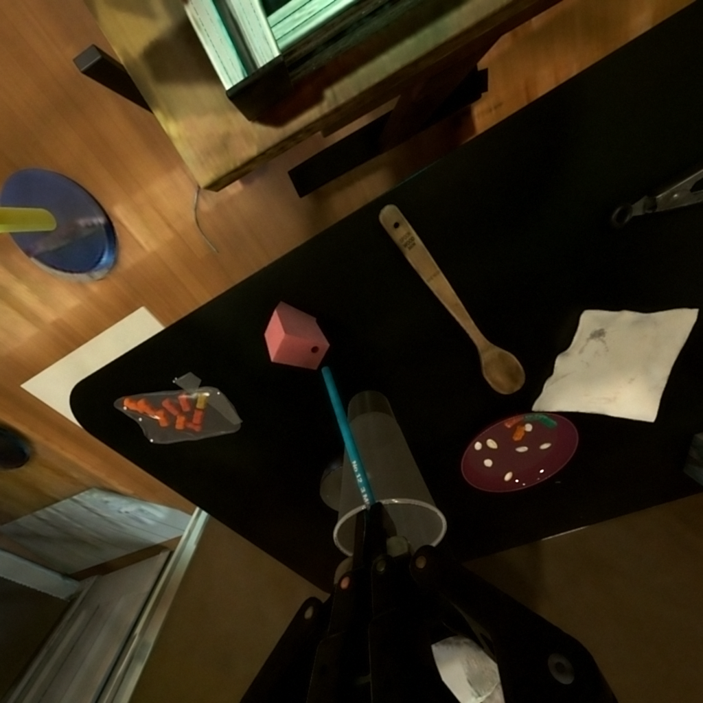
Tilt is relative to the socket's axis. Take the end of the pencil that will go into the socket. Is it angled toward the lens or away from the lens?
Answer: Toward the lens

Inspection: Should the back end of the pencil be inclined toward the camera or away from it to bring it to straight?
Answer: The back end should be inclined 8° toward the camera.

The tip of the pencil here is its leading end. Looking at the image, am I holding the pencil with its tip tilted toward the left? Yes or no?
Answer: No

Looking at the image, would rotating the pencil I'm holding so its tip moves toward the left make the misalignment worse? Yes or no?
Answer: No

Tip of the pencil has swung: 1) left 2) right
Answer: 2
